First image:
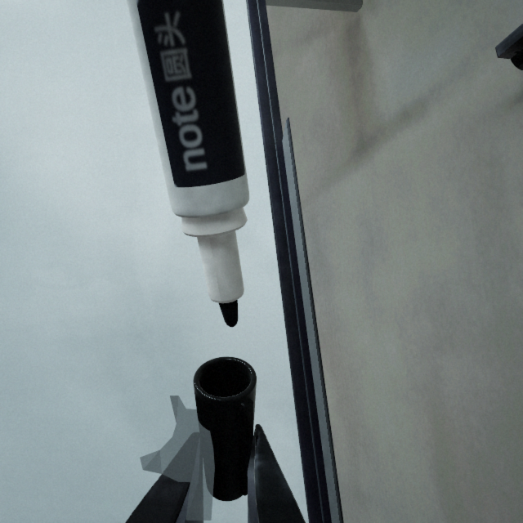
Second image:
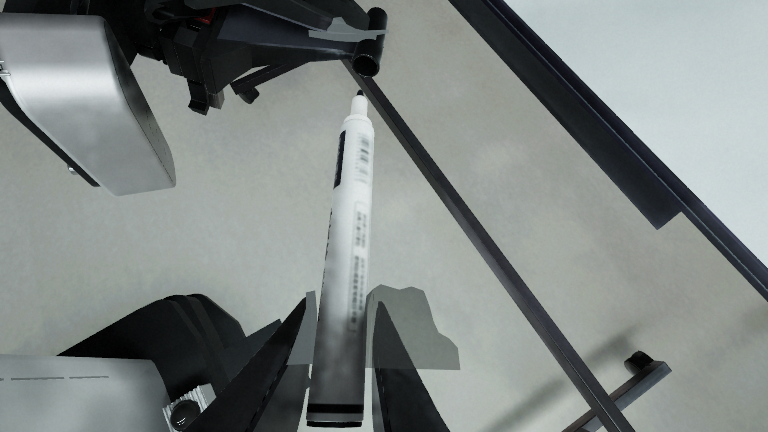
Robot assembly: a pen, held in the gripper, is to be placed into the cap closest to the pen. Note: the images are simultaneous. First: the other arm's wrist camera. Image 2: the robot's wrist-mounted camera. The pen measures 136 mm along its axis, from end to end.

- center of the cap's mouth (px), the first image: (225, 376)
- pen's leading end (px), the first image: (232, 326)
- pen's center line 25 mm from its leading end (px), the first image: (212, 213)
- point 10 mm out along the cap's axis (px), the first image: (224, 341)
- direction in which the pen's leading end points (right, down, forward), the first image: [0.12, 0.92, 0.38]
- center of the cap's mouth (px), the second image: (365, 66)
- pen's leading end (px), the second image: (360, 90)
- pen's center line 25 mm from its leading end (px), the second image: (357, 128)
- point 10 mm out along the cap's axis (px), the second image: (361, 81)
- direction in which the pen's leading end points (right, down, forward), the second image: [0.02, -0.87, 0.50]
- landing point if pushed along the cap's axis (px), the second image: (365, 69)
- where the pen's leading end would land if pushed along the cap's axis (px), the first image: (232, 374)
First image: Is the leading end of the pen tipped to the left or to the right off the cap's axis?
right
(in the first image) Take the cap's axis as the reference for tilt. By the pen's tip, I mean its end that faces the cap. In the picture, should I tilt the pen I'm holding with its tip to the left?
Yes
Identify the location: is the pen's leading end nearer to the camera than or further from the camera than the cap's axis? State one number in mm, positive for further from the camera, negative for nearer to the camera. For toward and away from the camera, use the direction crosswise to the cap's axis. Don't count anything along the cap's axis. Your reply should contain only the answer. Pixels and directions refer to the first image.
0
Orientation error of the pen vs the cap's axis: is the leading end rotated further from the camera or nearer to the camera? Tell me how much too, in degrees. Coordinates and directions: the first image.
6° nearer
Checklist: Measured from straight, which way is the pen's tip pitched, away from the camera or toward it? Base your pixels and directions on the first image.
The tip is pitched 6° toward the camera.
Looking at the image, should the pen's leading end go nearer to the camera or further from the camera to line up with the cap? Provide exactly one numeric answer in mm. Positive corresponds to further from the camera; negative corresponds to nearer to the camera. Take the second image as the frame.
-2
